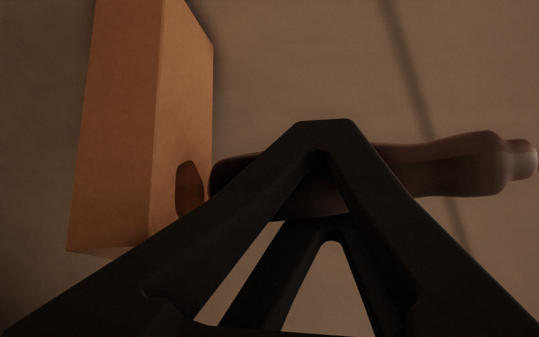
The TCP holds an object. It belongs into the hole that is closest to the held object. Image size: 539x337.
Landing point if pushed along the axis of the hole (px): [187, 195]
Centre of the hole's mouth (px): [190, 196]
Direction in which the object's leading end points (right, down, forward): [-0.97, 0.12, 0.20]
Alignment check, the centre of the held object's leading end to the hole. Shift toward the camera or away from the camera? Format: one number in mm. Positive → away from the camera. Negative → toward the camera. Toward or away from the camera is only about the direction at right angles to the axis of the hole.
+2
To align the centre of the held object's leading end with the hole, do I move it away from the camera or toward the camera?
Away
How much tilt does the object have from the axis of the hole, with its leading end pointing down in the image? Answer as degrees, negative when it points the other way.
+1
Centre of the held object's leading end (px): [211, 193]
